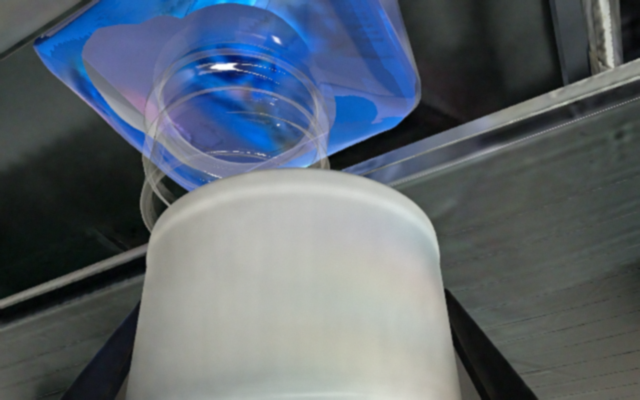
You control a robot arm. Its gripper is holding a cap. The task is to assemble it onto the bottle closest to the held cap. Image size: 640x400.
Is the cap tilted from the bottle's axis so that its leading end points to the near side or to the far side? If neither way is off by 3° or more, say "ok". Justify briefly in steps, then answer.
If it were straight, the cap would be seen about 54° from end-on
It's seen about 59° from end-on
Its back end leans 59 - 54 = 5° to the far side, so its leading end points to the near side
Final answer: Near side
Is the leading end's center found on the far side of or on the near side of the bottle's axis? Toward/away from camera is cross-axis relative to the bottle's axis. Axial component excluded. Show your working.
Leading end at x=295, y=258, bottle at x=234, y=218
Gap along the axis ≈ 16.6 mm
Pushed straight on, it lands at x=294, y=177
Its miss has a component of 43.9 px to the near side
Scale that way ≈ 3.88 px/mm
Offset = 43.9 / 3.88 = 11.3 mm
Final answer: Near side
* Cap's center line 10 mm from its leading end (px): x=295, y=323
